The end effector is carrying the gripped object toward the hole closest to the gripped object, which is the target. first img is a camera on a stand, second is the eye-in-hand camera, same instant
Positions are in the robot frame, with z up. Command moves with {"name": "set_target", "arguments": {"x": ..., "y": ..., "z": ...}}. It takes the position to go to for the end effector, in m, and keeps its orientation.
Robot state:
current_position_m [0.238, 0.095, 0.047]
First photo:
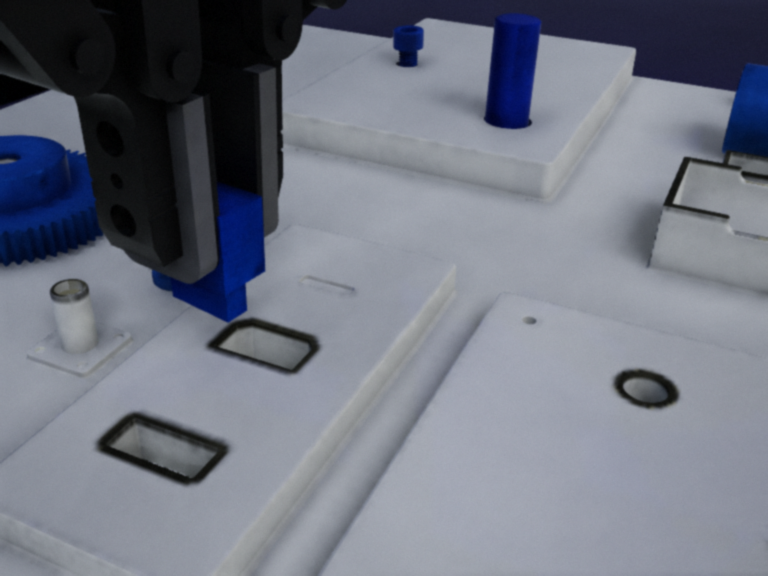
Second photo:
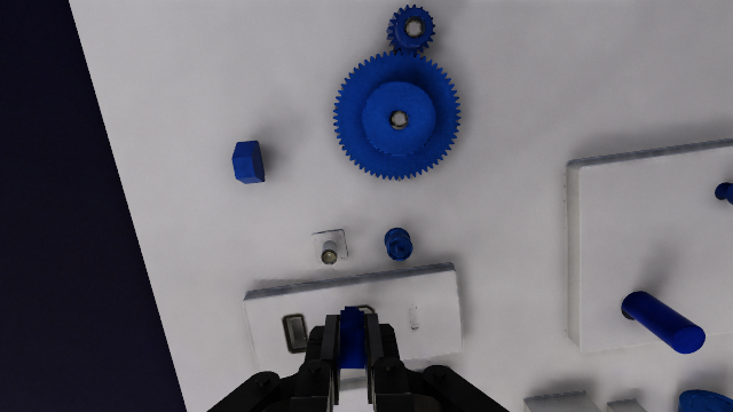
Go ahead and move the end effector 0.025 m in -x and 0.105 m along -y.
{"name": "set_target", "arguments": {"x": 0.213, "y": -0.010, "z": 0.047}}
